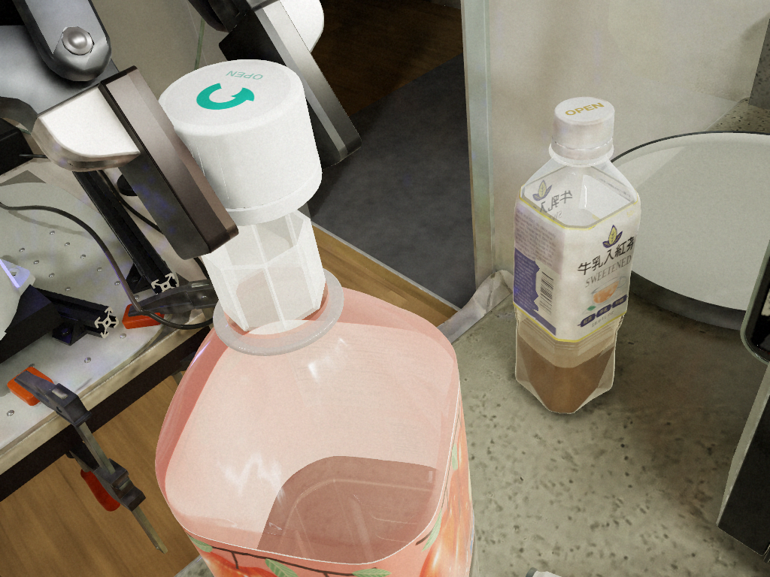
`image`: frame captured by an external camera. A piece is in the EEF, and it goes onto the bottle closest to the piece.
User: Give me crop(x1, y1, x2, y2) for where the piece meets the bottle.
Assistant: crop(140, 40, 410, 310)
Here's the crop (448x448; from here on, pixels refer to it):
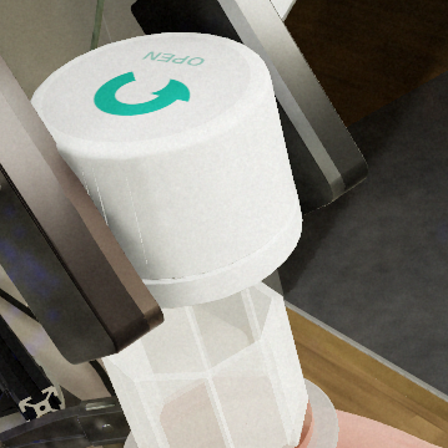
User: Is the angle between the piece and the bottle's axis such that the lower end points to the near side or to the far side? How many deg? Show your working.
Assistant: Lower end at (188, 236)
20 mm back along its center line: (152, 108)
If it were straight, that would be at (148, 104)
The difference has a component of 4.6 px to the near side
At about 3.43 px/mm, that's 4.6 / 3.43 = 1.3 mm
Its tail end leans asin(1.3 / 20) = 4° that way, so its lower end points to the far side
Final answer: Far side, 4 degrees
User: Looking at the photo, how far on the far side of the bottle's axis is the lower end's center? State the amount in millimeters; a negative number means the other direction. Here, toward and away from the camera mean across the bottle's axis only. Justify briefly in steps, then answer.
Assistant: Lower end at (188, 236), bottle at (190, 322)
Gap along the axis ≈ 9.6 mm
Pushed straight on, it lands at (205, 292)
Its miss has a component of 24.2 px to the far side
Scale that way ≈ 4.0 px/mm
Offset = 24.2 / 4.0 = 6.0 mm
Final answer: 6.0
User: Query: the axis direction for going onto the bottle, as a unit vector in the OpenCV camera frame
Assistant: [0.12, 0.74, 0.67]
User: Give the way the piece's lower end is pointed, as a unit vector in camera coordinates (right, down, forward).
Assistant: [0.09, 0.70, 0.71]
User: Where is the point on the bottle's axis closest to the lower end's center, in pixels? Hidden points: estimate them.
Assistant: (172, 265)
